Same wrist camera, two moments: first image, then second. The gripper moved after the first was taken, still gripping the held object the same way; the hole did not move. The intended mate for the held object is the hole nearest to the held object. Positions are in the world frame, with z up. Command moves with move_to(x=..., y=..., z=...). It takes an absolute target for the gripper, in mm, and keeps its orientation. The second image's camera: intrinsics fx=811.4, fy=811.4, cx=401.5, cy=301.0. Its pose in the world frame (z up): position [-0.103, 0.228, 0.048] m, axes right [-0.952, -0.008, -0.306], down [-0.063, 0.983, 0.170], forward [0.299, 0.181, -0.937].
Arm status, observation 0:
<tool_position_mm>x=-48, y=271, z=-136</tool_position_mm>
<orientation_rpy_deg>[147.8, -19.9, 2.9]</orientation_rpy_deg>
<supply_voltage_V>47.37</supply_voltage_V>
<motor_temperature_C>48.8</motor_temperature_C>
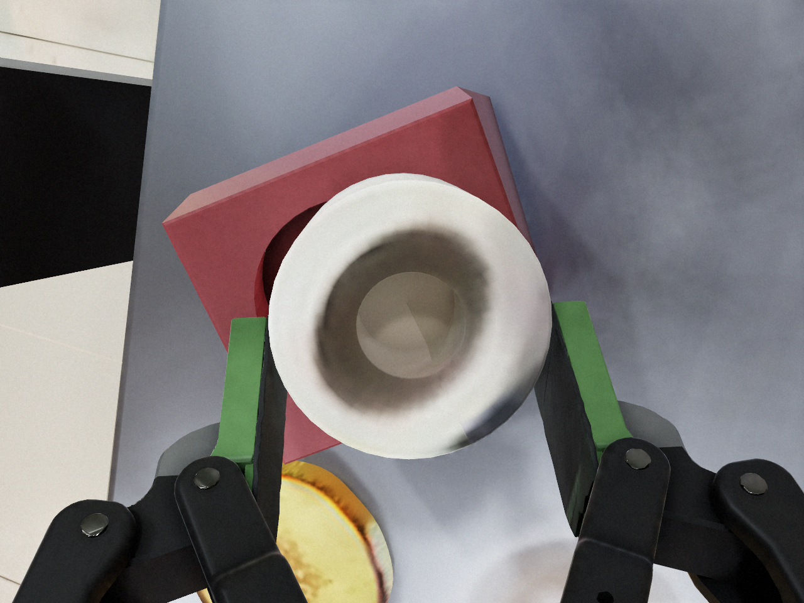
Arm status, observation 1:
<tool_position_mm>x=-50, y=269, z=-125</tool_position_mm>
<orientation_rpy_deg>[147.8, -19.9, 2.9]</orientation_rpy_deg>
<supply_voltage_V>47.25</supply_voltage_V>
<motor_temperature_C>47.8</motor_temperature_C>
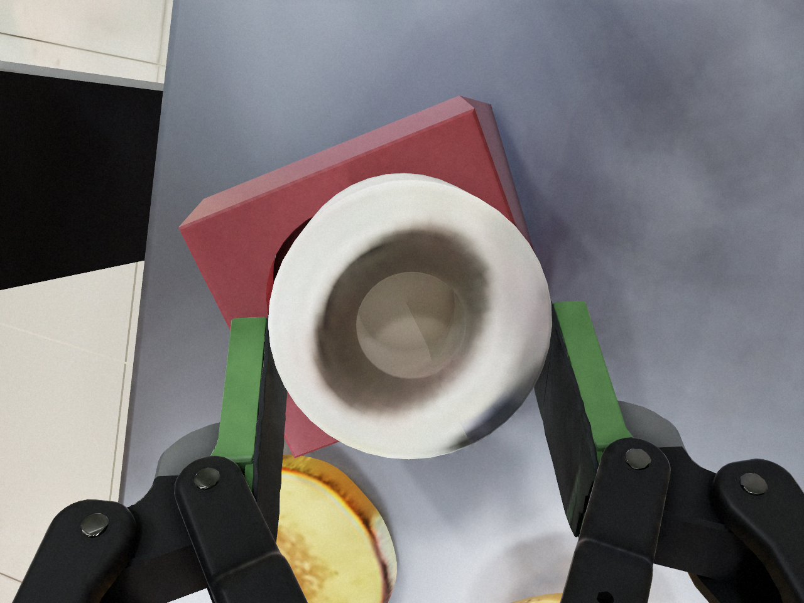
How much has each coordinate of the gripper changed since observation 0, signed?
x=-2, y=-2, z=11
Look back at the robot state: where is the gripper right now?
x=-50, y=269, z=-125
